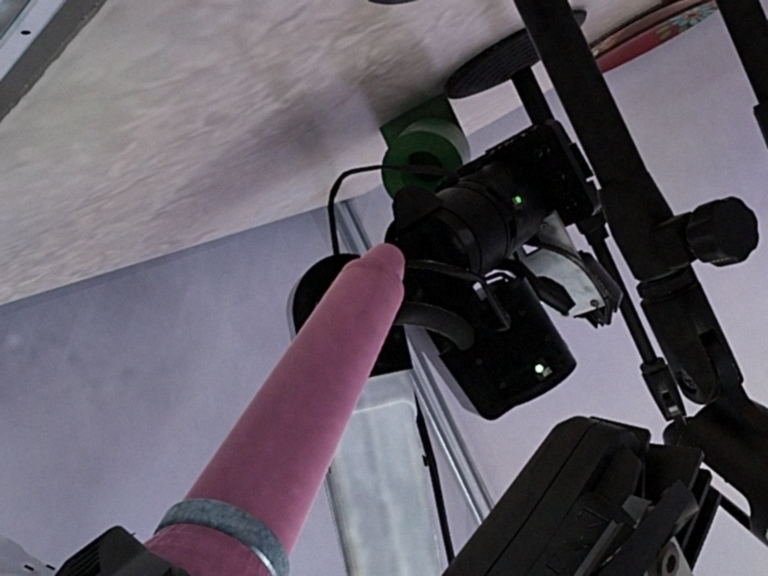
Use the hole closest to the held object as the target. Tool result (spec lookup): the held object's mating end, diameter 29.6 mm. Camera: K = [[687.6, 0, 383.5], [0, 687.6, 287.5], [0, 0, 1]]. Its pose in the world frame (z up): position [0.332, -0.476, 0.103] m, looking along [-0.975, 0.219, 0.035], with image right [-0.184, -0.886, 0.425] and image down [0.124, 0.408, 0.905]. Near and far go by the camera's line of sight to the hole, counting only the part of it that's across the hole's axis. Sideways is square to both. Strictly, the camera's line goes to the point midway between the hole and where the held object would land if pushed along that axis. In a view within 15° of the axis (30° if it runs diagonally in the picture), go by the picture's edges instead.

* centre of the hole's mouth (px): (422, 173)
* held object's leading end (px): (387, 258)
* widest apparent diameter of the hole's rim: 44 px
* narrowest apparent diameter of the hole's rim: 42 px
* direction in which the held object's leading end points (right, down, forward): [0.27, -0.52, 0.82]
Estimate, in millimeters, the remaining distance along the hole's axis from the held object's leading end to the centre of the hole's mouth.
Can't tell exactly from this far: roughly 177 to 231 mm. A closer look would help.
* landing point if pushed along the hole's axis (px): (442, 160)
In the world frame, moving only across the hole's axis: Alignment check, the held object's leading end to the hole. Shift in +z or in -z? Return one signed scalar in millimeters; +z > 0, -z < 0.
1.5
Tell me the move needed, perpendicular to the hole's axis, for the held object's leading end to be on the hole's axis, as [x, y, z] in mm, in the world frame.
[-2.9, 18.1, 1.5]
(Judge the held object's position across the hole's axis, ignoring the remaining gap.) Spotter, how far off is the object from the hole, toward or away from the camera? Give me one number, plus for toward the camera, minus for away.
+16.5 mm
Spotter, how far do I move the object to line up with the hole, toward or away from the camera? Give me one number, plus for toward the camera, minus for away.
-16.5 mm
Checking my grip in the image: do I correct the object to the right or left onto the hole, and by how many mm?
Left, 8.2 mm
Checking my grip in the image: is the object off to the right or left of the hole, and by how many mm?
Right, 8.2 mm
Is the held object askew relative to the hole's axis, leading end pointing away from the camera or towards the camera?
towards
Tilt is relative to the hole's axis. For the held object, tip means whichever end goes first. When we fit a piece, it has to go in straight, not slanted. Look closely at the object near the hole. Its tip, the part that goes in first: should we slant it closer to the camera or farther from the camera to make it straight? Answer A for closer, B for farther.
B
